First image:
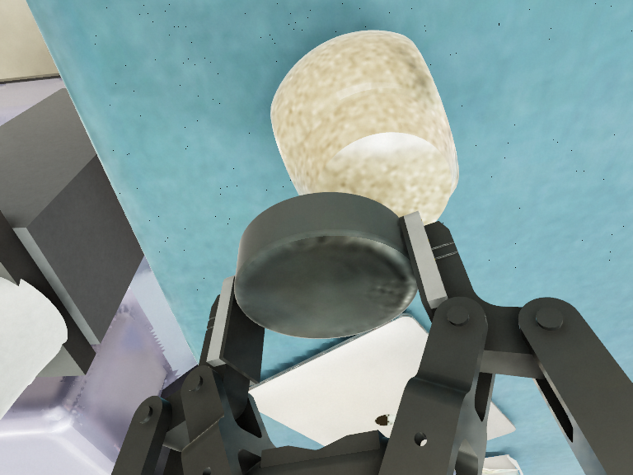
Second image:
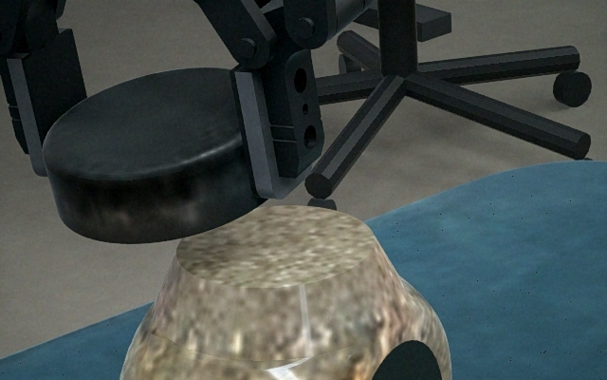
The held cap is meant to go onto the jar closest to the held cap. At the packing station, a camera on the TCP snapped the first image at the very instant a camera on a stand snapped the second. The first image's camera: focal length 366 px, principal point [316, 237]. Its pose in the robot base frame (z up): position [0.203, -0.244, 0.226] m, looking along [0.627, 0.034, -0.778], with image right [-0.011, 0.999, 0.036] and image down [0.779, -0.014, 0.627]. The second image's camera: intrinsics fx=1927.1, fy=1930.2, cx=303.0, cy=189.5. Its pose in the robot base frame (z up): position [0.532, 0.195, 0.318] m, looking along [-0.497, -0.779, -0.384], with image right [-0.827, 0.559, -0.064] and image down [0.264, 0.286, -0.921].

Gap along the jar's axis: 15.9 mm
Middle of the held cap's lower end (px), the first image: [324, 255]
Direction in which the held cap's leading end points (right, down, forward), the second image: [0.18, 0.86, 0.47]
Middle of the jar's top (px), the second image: [275, 244]
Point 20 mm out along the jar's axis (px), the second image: [270, 176]
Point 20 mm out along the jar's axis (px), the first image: [392, 228]
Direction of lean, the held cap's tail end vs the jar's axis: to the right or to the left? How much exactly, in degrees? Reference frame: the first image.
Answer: Left, 1 deg
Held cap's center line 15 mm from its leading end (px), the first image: [326, 287]
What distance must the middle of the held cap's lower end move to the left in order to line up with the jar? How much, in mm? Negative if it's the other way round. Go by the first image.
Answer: -26.6
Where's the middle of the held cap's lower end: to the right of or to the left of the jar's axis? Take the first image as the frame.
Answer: Left
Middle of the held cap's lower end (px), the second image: [174, 181]
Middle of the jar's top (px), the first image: [382, 197]
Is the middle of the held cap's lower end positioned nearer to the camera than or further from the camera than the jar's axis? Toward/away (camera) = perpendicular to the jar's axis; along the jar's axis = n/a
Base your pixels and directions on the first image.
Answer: Further
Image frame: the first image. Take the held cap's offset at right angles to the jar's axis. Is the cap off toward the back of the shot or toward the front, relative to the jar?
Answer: Toward the back
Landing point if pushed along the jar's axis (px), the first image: [322, 230]
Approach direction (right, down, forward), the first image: [-0.04, -0.63, 0.78]
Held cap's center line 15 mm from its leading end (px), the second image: [162, 133]
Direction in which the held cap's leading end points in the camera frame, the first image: [-0.05, -0.74, 0.67]
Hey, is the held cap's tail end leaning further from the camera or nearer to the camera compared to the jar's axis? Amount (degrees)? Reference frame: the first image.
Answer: Further, 9 deg
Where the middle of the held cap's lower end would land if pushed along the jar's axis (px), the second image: [179, 234]
